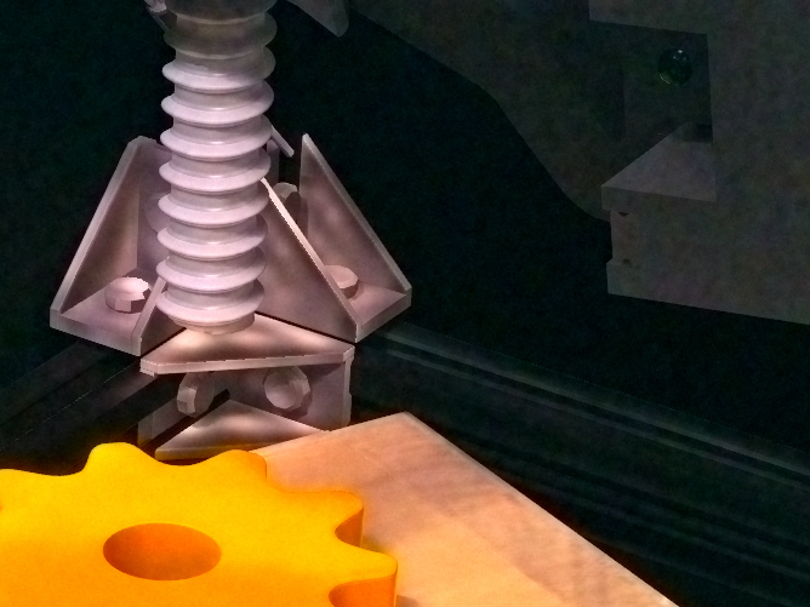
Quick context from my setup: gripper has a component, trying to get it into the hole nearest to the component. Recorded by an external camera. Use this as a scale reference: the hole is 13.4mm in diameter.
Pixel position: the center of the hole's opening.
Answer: [161, 550]

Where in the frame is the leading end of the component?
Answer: [204, 315]

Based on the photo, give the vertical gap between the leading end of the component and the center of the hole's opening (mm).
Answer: 30.5

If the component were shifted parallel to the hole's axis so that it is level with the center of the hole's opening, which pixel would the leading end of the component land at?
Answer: [194, 554]

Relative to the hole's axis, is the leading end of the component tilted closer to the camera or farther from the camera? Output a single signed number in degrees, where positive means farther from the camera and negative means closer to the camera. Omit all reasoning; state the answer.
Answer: 1

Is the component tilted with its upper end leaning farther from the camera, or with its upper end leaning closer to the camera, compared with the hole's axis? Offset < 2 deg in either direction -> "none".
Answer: none
